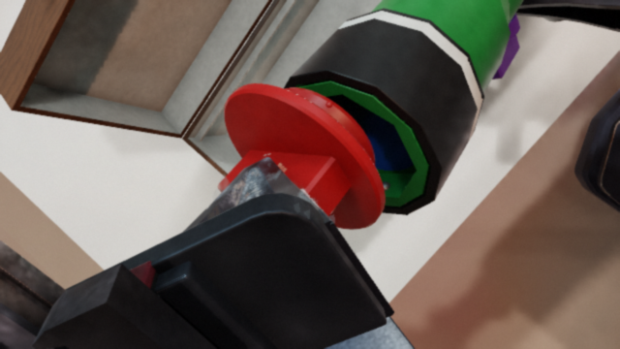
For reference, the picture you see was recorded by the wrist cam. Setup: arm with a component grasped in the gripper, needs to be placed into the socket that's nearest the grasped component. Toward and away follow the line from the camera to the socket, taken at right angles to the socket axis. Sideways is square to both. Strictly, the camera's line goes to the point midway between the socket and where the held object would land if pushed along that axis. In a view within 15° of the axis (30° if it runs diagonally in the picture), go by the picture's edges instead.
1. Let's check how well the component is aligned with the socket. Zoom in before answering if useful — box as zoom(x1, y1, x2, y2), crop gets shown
zoom(190, 10, 460, 280)
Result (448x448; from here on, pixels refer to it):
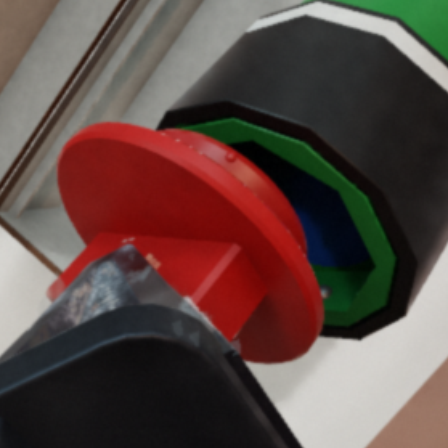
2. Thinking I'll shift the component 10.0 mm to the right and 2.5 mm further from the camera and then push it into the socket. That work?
No. Swing the component's tail end 4.2° nearer to the camera, pivoting on its leading end. Then make that move, and push it straight in.
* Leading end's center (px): [218, 211]
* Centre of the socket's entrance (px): [267, 232]
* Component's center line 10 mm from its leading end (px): [189, 246]
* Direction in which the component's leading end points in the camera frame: [0.57, -0.70, 0.44]
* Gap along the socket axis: 5.0 mm
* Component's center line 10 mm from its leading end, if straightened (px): [190, 245]
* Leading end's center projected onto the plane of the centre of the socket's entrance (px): [232, 195]
